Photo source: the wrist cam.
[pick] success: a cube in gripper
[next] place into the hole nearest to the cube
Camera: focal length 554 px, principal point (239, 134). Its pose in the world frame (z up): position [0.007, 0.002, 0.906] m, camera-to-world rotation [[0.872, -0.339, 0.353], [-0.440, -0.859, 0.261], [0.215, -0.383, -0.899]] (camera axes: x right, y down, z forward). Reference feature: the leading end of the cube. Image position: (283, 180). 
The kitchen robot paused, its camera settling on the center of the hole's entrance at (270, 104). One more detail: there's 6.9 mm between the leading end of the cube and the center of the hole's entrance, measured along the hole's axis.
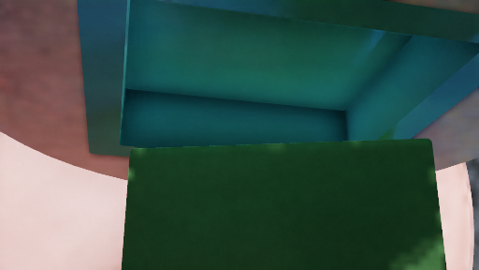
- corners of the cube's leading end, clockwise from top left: (128, 147), (432, 136), (391, 203), (189, 207)
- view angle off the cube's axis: 75°
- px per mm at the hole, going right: 5.7
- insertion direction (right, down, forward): [0.00, -0.92, 0.39]
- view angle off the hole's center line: 64°
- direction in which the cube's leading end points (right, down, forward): [0.00, -0.94, 0.33]
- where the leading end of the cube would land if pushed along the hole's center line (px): (282, 149)
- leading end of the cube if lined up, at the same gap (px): (270, 140)
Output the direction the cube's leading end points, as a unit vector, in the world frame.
[0.44, 0.90, 0.06]
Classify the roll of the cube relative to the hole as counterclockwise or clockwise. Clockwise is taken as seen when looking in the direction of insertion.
counterclockwise
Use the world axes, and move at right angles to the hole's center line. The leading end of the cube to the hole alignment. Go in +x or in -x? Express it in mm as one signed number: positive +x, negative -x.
-7.3
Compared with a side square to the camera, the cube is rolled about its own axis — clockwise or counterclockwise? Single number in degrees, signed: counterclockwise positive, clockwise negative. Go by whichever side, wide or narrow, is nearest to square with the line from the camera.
3
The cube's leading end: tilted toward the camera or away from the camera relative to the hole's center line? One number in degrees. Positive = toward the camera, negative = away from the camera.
4
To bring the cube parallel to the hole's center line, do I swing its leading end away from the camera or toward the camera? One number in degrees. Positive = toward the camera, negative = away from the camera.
-4
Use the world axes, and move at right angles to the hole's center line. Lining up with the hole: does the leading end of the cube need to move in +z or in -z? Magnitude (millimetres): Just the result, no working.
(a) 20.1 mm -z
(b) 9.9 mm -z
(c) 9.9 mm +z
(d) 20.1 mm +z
d
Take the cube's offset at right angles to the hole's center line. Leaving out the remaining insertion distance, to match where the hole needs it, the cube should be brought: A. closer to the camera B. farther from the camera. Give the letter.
A
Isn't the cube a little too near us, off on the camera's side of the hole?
No
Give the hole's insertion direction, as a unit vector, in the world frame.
[0.45, 0.89, 0.00]
